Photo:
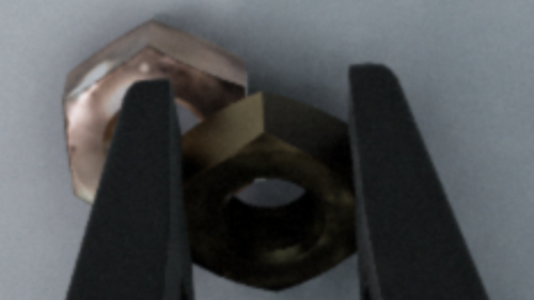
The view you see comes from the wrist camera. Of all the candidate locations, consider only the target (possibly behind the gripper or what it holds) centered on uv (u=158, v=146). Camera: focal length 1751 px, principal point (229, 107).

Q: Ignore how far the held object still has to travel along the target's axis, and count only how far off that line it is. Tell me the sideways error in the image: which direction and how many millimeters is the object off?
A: Right, 9.4 mm
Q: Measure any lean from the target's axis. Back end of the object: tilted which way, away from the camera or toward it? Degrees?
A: Away from the camera, 12°
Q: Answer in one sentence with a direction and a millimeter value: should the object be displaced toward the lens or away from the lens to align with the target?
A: It should be displaced 0.7 mm toward the lens.
